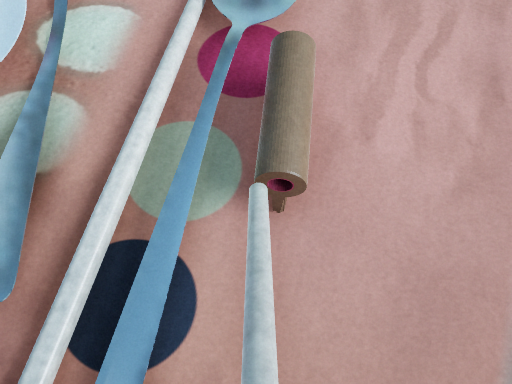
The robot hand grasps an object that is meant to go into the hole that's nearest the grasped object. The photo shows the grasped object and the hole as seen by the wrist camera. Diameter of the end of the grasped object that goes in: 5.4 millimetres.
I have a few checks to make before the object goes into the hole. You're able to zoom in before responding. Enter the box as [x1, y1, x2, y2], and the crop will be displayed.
[160, 140, 350, 330]
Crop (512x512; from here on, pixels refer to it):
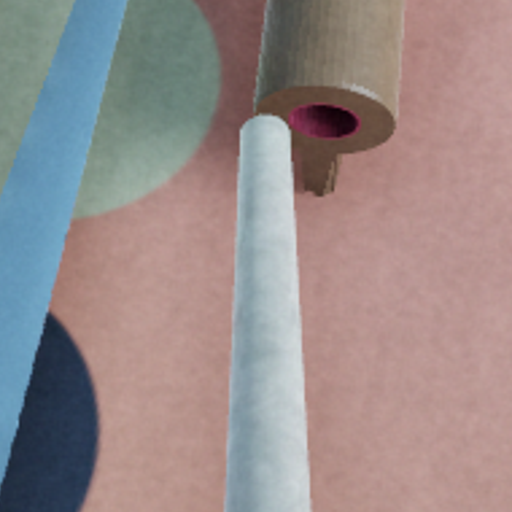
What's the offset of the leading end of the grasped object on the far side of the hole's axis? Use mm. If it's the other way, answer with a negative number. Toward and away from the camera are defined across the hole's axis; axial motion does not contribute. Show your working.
Leading end at (265, 130), hole at (324, 121)
Gap along the axis ≈ 4.2 mm
Pushed straight in, it lands at (269, 91)
Its miss has a component of 24.7 px toward the camera
Scale that way ≈ 5.04 px/mm
Offset = 24.7 / 5.04 = 4.9 mm
Final answer: -4.9
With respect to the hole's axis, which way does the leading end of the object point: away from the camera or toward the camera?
away
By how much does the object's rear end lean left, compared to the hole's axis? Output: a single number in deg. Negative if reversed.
-5
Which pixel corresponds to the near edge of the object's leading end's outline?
(265, 109)
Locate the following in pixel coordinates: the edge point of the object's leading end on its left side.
(240, 128)
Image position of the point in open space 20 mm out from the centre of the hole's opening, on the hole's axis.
(306, 313)
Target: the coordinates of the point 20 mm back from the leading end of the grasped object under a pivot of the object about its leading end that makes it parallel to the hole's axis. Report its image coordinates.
(241, 333)
